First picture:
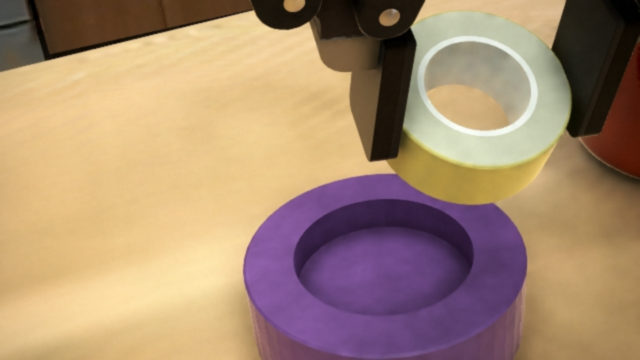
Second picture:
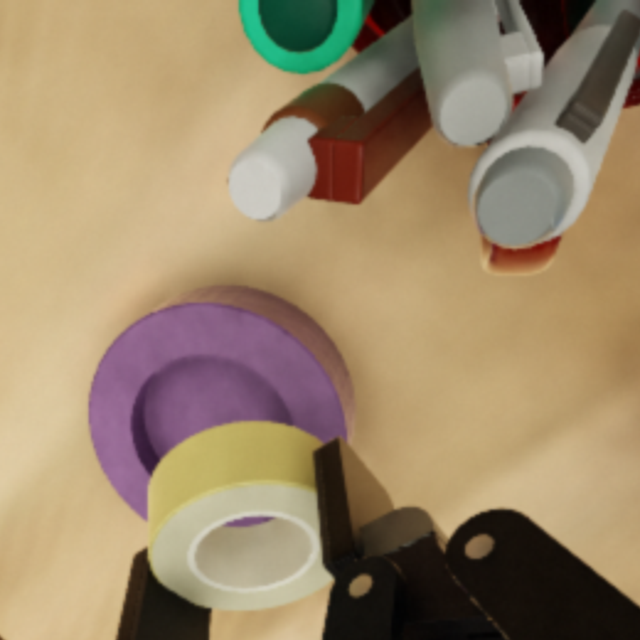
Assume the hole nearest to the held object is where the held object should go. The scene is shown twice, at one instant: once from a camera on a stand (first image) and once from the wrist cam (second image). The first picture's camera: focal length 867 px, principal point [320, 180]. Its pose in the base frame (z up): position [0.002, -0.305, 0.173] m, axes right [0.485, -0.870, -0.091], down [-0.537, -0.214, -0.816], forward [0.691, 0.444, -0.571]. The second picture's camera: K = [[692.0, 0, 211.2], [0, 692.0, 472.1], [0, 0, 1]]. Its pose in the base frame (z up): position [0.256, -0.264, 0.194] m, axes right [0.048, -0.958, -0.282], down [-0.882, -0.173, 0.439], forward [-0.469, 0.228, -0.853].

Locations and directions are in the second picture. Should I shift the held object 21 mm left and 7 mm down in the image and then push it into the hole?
Not yet. Swing the held object's rear end 20 deg left and 19 deg up in the image, pivoting on its leading end. Then make that move, and push it straight in.
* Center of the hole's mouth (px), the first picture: [382, 252]
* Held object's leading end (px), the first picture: [460, 126]
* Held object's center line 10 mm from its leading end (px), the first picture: [469, 104]
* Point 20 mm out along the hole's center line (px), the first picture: [379, 195]
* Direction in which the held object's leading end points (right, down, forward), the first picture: [-0.08, 0.48, 0.87]
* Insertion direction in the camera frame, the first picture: [0.09, 0.82, 0.57]
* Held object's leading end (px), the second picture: [244, 491]
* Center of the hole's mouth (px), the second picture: [210, 437]
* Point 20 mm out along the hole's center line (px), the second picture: [190, 466]
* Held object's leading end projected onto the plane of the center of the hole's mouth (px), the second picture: [280, 424]
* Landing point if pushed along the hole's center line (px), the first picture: [460, 253]
